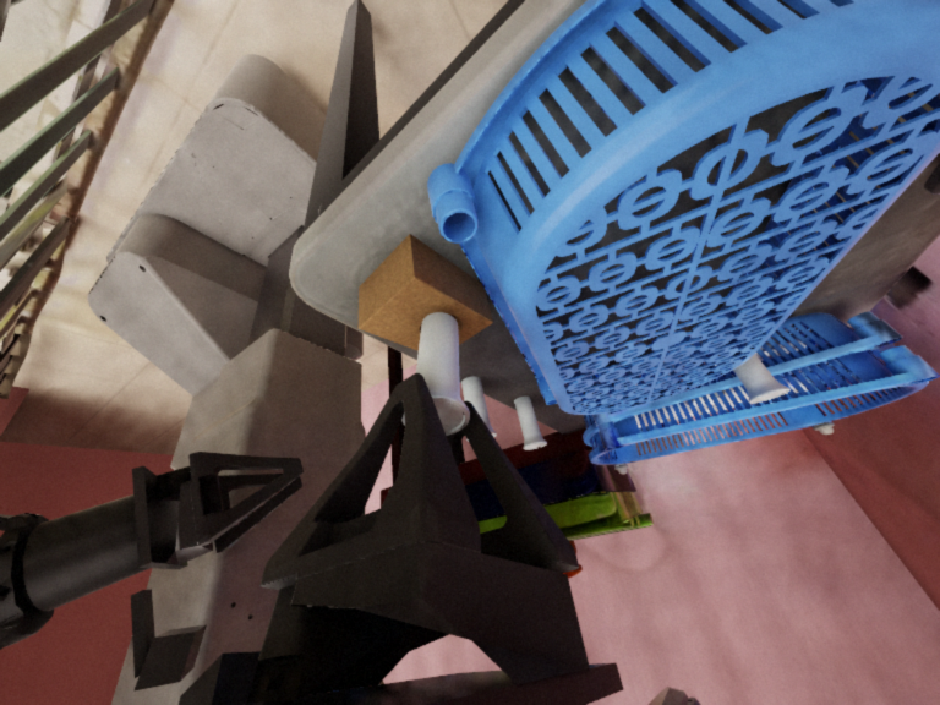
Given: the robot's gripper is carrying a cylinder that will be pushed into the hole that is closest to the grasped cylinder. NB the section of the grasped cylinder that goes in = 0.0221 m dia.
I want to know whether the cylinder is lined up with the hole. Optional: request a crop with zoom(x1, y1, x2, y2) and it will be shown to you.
zoom(360, 250, 550, 440)
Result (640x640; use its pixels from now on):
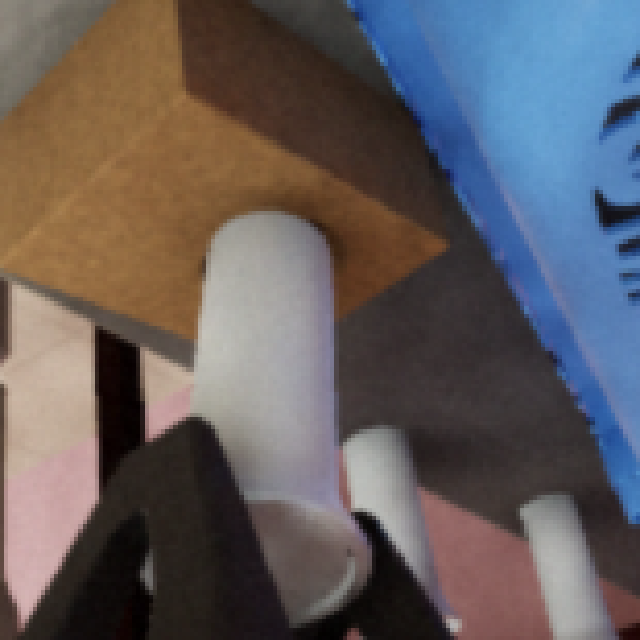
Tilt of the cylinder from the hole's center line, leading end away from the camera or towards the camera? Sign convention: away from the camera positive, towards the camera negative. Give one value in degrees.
14.5
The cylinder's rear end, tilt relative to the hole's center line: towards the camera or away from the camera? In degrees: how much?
14.5° towards
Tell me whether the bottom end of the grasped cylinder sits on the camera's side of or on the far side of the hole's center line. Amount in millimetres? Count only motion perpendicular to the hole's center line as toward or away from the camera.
9 mm to the camera's side
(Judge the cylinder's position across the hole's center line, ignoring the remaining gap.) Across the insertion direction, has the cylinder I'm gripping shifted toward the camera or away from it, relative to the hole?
It has shifted toward the camera.
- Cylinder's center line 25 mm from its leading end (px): [265, 356]
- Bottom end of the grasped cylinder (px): [270, 258]
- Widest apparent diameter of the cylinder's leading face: 123 px
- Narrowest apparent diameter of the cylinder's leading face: 95 px
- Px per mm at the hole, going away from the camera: 3.1
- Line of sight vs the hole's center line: 53.7°
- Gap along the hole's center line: 5 mm
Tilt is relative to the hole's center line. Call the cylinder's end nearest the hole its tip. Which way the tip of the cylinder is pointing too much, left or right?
It points too much to the right.
